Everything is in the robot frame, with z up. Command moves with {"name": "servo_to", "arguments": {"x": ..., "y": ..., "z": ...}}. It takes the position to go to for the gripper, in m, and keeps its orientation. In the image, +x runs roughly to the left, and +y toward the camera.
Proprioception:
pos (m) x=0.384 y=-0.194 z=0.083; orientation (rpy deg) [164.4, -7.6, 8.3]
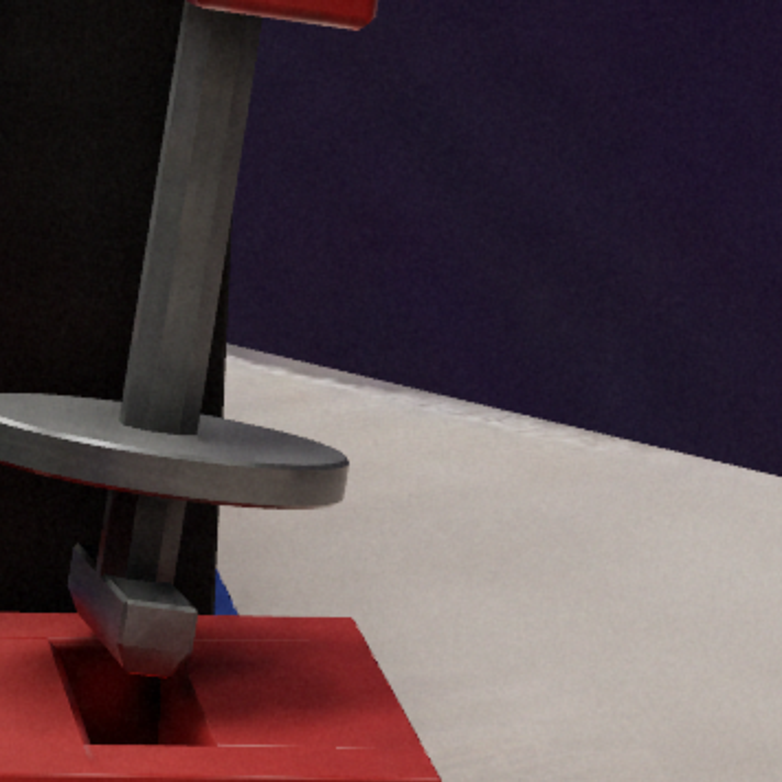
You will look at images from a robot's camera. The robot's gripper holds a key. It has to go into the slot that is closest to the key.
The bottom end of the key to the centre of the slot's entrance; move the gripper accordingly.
{"name": "servo_to", "arguments": {"x": 0.384, "y": -0.191, "z": 0.081}}
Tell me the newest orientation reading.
[164.4, -7.6, 8.3]
